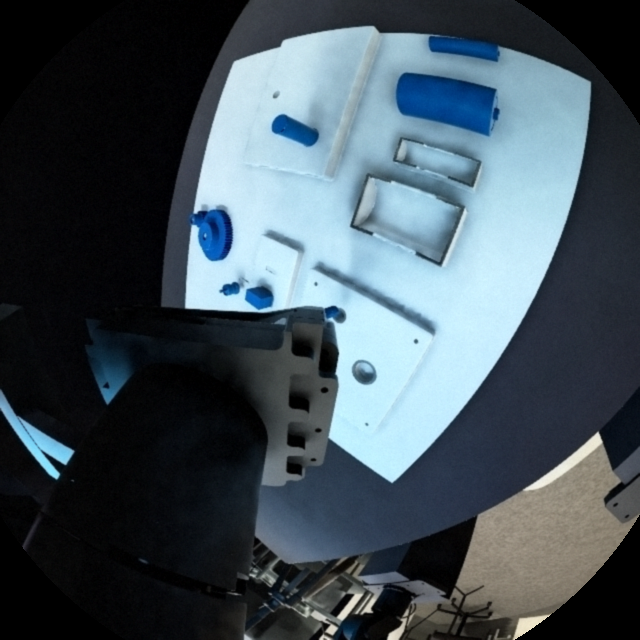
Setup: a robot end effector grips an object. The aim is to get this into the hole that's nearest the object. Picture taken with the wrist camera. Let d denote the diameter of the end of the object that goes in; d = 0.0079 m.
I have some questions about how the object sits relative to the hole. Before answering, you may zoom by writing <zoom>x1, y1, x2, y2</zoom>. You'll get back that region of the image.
<zoom>290, 270, 390, 370</zoom>
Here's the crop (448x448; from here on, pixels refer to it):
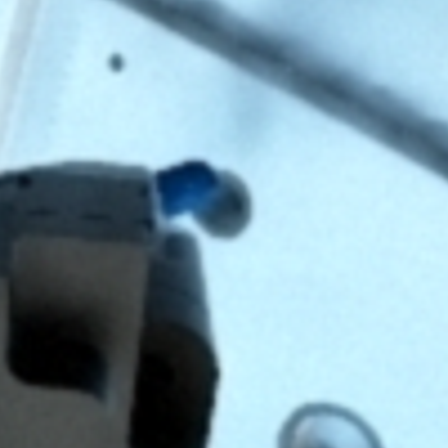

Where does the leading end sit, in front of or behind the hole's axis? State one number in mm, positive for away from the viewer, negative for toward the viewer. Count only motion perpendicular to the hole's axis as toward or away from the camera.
-5.4

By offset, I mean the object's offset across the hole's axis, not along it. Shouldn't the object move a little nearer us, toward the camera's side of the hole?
No

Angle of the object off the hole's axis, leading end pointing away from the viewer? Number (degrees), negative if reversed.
-7

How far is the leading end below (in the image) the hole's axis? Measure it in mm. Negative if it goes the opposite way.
-4.7

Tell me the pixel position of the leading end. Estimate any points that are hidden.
(200, 182)

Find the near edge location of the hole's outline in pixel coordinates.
(240, 196)

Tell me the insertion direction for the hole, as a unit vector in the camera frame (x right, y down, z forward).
[0.58, -0.24, 0.78]

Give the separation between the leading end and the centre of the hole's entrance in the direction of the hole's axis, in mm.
10.9

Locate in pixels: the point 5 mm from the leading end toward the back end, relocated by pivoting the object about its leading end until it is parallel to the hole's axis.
(183, 189)
